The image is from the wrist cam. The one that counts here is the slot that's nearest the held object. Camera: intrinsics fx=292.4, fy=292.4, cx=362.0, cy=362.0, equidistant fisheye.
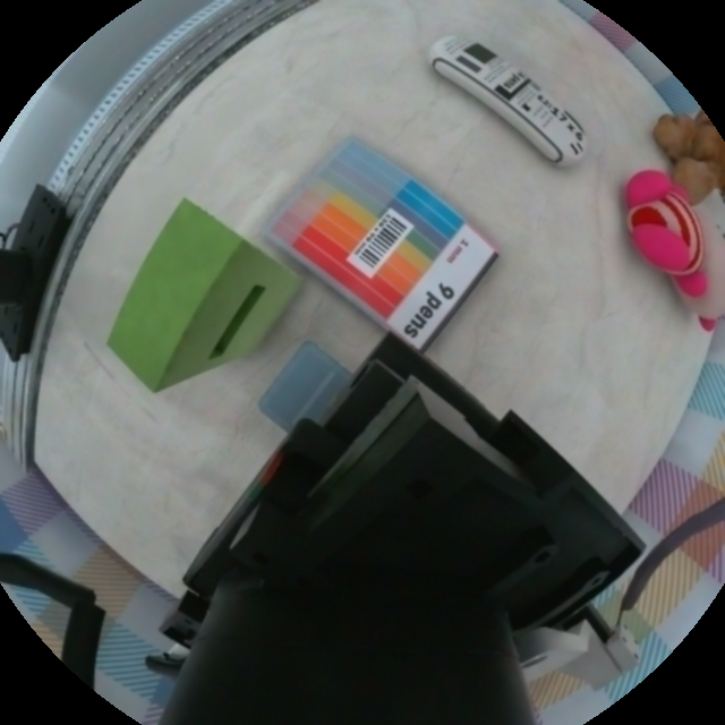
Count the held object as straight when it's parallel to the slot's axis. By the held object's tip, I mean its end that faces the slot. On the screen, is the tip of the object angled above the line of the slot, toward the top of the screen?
Yes
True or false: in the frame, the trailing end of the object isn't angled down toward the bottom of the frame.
False
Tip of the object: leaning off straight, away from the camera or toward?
Away
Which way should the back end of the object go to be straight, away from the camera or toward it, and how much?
Away from the camera, 6 degrees.
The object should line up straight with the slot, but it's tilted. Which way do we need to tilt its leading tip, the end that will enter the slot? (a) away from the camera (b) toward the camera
b
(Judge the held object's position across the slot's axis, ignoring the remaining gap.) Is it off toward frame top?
No
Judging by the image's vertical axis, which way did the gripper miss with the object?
Down
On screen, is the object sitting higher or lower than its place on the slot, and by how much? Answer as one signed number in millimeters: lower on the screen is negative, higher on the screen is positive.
-5 mm
